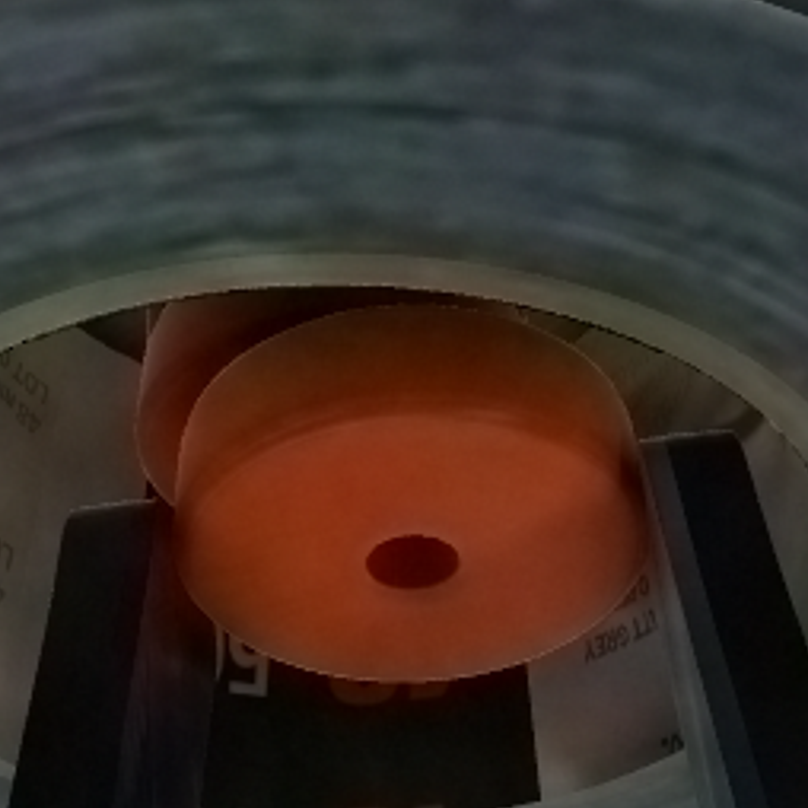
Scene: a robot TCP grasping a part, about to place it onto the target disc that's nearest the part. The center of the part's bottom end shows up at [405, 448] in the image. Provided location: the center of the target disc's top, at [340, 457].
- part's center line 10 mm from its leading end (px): [412, 559]
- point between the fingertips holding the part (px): [410, 508]
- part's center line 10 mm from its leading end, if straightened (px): [411, 561]
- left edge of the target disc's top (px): [134, 460]
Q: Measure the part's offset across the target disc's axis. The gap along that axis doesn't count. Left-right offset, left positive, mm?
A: -5.6 mm
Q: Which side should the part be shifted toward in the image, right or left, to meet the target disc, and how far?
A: Left, 5.6 mm
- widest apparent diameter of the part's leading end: 447 px
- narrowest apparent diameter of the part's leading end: 279 px
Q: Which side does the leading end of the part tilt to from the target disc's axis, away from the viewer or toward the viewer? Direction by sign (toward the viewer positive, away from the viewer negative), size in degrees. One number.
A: -1.9
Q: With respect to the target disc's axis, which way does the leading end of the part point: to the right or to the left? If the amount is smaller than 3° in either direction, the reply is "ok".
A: ok
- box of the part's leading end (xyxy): [182, 294, 628, 575]
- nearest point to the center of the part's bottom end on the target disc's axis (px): [341, 503]
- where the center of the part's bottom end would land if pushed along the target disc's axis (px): [403, 401]
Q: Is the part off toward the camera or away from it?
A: toward
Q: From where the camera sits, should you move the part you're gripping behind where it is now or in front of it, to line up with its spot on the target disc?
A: Behind
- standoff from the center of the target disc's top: 4.6 mm
